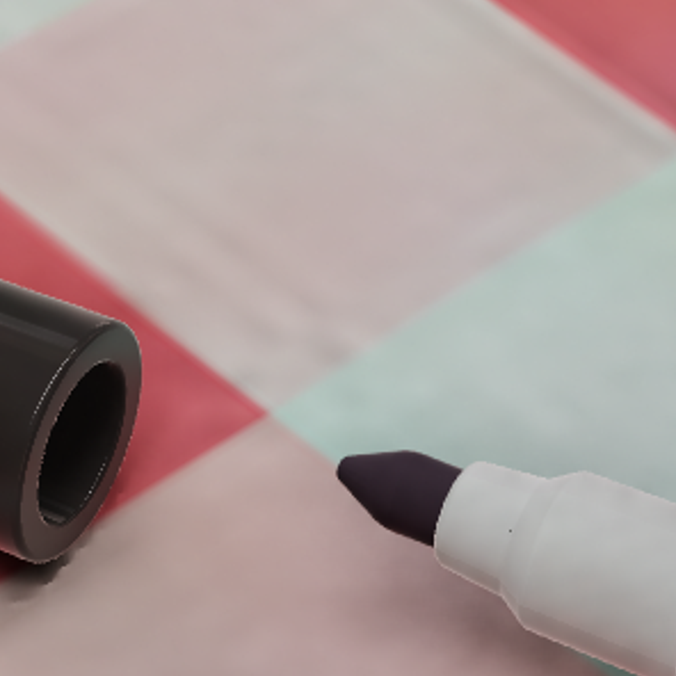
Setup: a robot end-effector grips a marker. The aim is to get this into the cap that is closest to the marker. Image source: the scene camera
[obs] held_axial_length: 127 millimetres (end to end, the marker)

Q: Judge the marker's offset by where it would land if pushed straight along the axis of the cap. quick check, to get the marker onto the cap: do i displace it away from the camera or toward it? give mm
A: away from the camera, 2.9 mm

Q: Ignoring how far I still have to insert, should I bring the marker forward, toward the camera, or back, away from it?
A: I should bring it back.

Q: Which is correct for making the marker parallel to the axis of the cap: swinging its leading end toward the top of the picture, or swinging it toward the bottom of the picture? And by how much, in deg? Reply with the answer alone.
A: Down, 0.3°
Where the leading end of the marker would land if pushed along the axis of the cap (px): [91, 371]
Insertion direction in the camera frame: [-0.91, -0.35, 0.22]
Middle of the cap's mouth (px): [81, 444]

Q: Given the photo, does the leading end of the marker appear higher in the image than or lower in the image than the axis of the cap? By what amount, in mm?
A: Higher, 4.5 mm
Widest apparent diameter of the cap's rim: 171 px
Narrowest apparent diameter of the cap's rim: 63 px
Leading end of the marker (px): [340, 466]
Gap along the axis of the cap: 17.7 mm
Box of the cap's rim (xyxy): [38, 363, 123, 524]
